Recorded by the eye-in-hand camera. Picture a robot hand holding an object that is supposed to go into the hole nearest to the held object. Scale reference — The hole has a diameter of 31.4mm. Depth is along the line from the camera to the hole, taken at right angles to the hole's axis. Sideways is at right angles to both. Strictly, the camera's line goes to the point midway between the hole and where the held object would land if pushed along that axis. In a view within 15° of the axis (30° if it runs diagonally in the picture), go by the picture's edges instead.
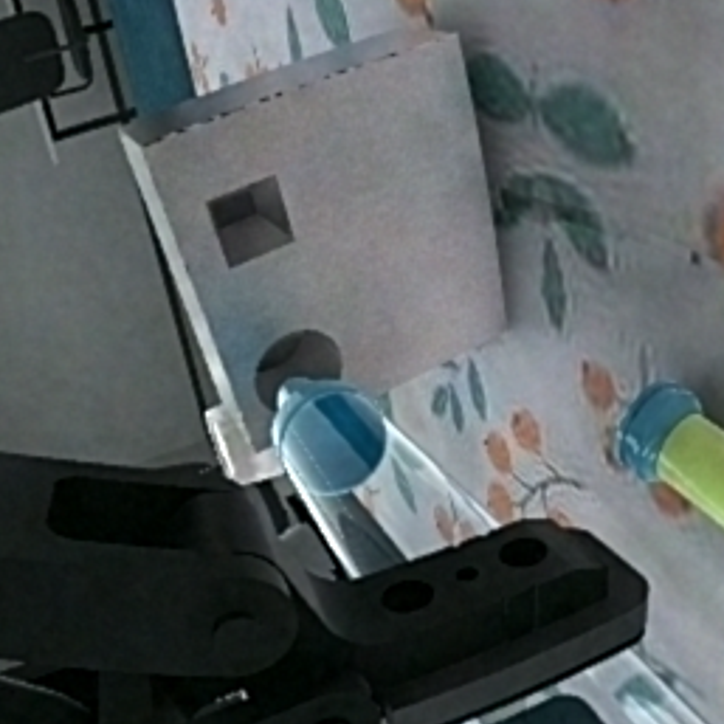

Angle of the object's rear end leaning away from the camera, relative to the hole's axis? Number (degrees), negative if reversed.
-14.7

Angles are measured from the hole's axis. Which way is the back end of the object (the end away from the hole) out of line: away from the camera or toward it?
Toward it

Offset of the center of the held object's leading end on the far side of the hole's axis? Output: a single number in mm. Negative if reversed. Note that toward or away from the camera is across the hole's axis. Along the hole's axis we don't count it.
4.3

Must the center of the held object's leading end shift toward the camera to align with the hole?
Yes
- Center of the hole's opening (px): (299, 373)
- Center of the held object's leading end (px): (295, 394)
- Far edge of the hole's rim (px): (323, 402)
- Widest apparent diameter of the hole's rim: 95 px
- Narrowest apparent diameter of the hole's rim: 77 px
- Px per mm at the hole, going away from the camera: 2.5
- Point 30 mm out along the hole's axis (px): (338, 418)
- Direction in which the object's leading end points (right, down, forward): [-0.12, -0.22, 0.97]
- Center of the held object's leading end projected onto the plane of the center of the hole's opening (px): (293, 392)
